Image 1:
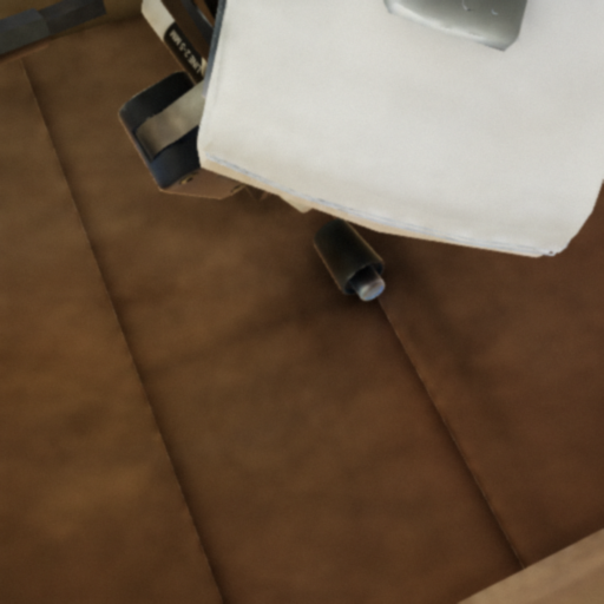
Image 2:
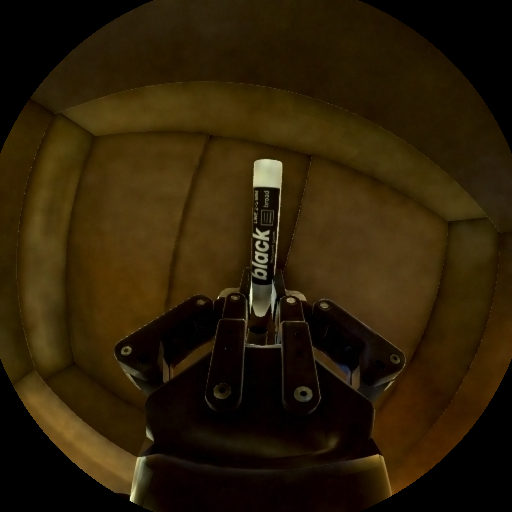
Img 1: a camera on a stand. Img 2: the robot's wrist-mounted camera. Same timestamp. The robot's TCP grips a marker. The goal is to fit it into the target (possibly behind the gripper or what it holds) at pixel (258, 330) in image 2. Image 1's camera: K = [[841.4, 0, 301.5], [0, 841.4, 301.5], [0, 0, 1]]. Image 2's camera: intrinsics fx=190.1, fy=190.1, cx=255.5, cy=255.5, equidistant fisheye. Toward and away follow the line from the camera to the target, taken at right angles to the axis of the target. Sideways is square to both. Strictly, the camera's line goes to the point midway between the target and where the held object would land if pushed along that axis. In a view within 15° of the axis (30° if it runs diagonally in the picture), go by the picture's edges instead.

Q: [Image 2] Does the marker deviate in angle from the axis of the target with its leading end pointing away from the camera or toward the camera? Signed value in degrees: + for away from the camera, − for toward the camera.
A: 12

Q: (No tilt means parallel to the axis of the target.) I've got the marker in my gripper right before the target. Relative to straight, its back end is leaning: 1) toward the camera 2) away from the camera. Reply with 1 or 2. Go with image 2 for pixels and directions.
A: 1

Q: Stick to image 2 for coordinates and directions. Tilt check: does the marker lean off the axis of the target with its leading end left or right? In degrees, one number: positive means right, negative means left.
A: 4

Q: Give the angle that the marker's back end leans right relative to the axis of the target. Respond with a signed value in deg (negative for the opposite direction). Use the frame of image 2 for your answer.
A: -4
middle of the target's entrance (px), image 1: [330, 233]
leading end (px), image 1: [310, 206]
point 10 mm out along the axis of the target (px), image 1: [316, 214]
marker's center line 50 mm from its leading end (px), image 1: [239, 108]
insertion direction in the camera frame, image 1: [0.52, 0.75, -0.42]
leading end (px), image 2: [260, 313]
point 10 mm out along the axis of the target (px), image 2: [259, 318]
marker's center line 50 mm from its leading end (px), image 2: [263, 251]
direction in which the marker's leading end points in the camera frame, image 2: [-0.04, 0.96, 0.26]
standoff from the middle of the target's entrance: 14.4 mm
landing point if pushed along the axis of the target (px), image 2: [257, 330]
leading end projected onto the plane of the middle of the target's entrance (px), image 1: [329, 232]
